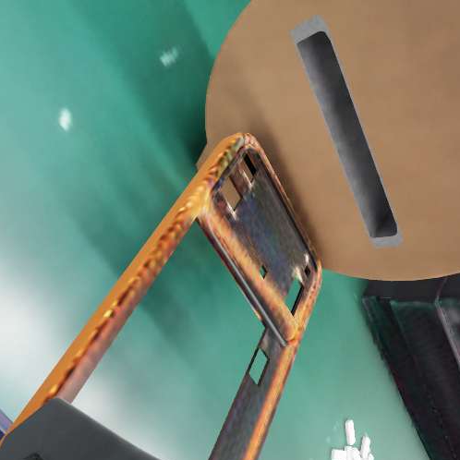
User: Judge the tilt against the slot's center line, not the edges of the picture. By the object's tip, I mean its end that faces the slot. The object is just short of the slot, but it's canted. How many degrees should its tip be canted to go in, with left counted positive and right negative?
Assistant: -10°
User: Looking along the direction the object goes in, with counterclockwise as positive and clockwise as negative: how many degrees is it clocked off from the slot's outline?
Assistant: -2°
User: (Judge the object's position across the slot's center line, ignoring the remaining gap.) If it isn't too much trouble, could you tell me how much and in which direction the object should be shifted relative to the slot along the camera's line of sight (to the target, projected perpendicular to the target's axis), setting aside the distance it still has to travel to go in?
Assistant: 31.3 mm toward the camera
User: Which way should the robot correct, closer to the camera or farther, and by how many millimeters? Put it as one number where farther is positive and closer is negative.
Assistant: -31.3 mm
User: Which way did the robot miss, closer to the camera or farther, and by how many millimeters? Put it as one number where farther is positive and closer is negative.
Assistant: +31.3 mm
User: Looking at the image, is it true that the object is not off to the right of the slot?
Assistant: Yes
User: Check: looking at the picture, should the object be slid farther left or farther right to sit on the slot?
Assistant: Farther right
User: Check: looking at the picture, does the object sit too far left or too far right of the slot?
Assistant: Too far left
